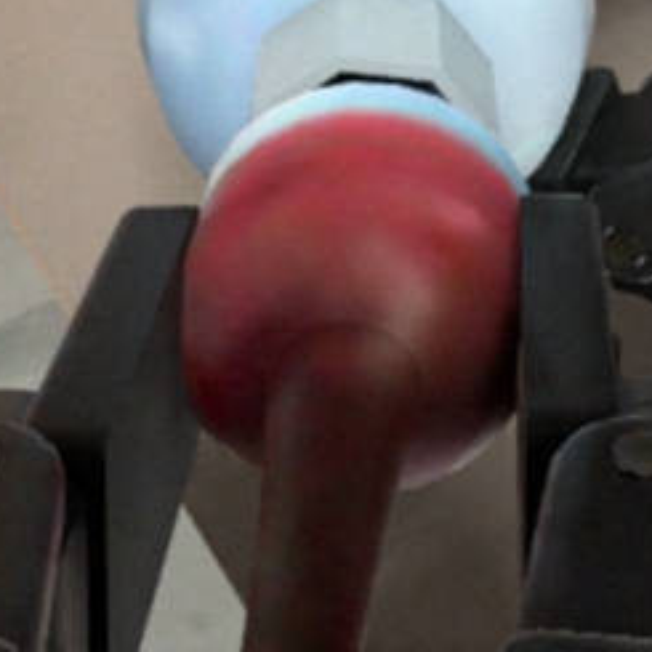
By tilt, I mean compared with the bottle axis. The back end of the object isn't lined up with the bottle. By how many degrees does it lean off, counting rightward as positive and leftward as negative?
-5°

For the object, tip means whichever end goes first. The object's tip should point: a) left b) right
a

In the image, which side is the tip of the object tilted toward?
Right

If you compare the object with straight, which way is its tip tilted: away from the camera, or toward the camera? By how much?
Away from the camera, 4 degrees

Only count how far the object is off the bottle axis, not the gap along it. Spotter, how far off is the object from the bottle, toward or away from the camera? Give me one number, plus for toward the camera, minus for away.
-2 mm

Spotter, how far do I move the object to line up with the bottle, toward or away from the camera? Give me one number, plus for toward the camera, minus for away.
+2 mm

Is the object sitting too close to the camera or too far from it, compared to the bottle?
Too far
